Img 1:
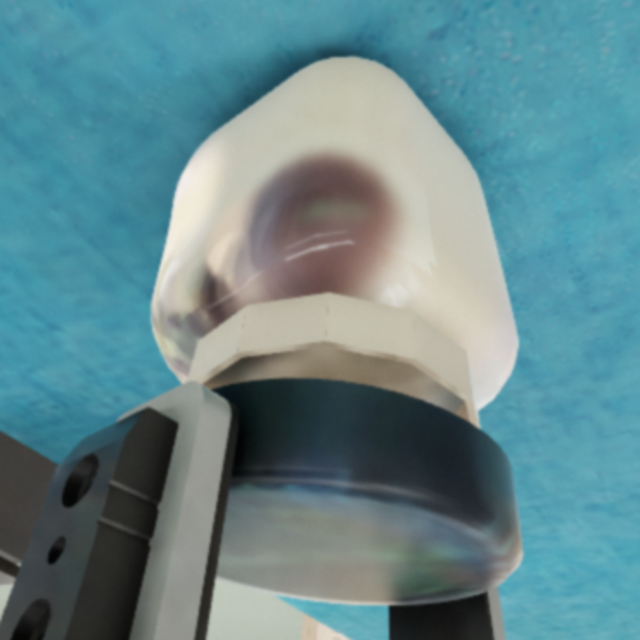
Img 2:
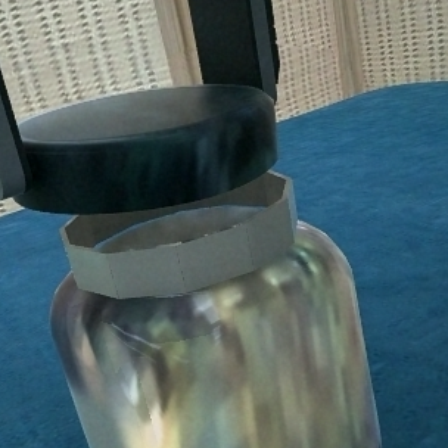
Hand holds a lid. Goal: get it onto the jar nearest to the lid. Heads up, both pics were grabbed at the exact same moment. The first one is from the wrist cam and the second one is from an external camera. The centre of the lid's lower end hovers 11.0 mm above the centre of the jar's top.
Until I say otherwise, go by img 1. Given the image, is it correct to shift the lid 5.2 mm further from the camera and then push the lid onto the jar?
No. Swing the lid's back end 3 deg to the right and 4 deg nearer to the camera, pivoting on its leading end. Then make that move, and push it straight on.
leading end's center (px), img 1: x=324, y=475
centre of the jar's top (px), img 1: x=329, y=436
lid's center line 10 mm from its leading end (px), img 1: x=317, y=530
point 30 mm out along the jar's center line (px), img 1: x=318, y=595
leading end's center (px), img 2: x=143, y=167
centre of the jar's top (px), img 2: x=173, y=204
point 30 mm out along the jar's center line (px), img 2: x=146, y=86
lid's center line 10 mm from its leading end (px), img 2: x=136, y=128
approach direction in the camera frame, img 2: [0.22, 0.90, 0.37]
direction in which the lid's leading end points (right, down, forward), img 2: [0.15, 0.89, 0.42]
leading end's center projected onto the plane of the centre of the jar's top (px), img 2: x=153, y=208
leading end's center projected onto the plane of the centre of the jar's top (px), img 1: x=327, y=422
